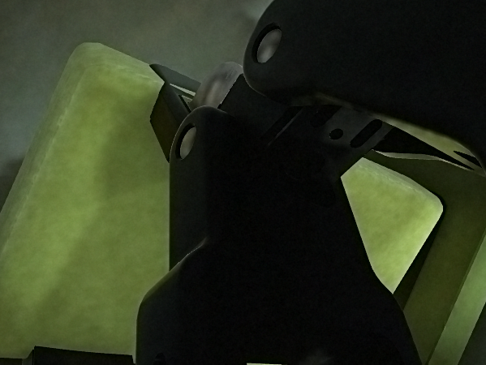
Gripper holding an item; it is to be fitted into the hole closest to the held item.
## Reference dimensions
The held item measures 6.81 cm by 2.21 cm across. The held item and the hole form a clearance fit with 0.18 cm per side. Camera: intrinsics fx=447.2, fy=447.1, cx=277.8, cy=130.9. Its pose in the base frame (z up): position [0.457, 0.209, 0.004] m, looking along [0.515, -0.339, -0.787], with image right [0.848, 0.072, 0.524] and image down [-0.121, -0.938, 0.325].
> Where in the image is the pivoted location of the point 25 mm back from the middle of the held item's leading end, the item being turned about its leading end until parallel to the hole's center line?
[329, 267]

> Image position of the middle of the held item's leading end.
[378, 274]

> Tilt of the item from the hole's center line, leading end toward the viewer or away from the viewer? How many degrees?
4° toward

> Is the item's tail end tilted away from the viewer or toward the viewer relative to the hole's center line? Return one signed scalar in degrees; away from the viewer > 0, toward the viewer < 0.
4

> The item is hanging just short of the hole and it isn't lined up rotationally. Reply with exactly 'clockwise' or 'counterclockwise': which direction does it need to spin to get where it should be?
counterclockwise

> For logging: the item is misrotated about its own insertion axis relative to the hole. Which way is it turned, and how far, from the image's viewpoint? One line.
clockwise 8 degrees

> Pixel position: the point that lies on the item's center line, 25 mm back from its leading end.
[325, 262]

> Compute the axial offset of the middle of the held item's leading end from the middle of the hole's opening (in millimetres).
5

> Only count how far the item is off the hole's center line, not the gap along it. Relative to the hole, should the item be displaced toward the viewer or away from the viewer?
Away from the viewer

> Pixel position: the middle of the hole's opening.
[379, 278]

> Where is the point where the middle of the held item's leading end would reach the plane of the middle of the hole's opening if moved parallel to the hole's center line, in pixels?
[386, 275]

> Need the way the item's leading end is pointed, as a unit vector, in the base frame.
[0.90, -0.43, 0.08]

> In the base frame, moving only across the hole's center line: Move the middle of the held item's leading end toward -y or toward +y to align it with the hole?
-y

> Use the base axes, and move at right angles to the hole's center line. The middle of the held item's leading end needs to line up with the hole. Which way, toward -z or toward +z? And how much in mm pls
2 mm -z

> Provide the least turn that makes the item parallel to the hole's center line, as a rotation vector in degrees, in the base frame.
[2, 4, 1]

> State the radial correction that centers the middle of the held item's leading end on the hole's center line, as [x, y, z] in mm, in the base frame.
[-1.1, -2.4, -1.8]
